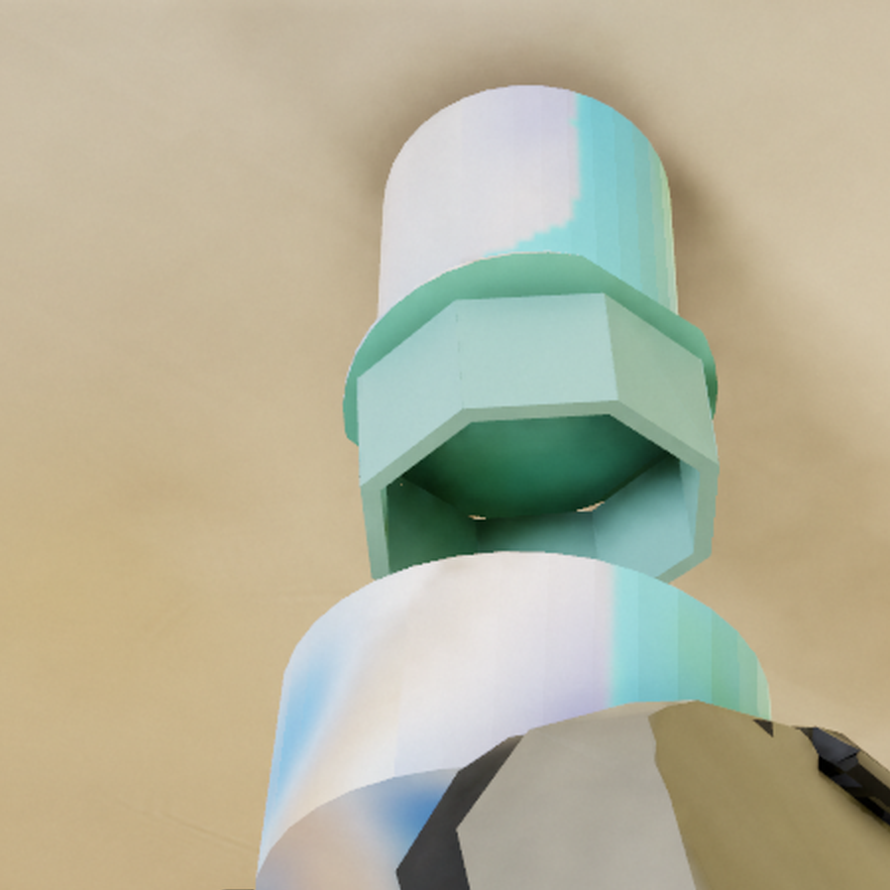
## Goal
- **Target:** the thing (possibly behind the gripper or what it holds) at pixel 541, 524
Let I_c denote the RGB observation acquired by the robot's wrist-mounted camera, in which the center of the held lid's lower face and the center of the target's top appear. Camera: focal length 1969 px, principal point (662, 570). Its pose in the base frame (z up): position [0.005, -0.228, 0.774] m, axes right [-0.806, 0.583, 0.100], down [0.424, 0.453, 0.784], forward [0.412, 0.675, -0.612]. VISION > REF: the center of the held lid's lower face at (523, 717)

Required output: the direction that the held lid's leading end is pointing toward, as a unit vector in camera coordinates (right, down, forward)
[-0.01, -0.81, 0.59]
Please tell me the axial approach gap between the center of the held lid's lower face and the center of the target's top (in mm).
27
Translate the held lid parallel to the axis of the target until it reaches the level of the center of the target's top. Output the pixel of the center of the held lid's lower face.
(500, 386)
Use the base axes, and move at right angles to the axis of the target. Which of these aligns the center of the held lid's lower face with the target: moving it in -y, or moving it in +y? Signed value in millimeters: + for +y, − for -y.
14
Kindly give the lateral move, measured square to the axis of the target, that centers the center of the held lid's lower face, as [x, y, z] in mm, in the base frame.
[7.2, 13.5, 0.0]
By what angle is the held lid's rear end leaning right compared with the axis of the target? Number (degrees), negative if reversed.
-5
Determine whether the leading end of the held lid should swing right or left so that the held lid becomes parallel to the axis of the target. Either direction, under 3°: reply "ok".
left
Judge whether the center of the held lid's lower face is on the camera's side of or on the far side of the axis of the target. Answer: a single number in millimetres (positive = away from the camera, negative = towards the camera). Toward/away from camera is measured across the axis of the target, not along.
-15
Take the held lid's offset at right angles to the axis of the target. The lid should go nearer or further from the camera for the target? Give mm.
Further, 15 mm.
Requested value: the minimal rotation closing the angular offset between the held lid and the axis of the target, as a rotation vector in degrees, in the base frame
[-2, -5, 0]
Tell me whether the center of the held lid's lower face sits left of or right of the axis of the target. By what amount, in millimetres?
2 mm left
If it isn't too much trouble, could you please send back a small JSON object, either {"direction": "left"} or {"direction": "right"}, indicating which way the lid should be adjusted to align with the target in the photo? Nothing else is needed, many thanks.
{"direction": "right"}
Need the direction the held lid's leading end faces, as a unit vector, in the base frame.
[-0.09, 0.03, -1.00]
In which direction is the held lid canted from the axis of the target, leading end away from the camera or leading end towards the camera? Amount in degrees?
2° towards
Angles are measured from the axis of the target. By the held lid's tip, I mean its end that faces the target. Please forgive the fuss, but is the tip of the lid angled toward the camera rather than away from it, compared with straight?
Yes
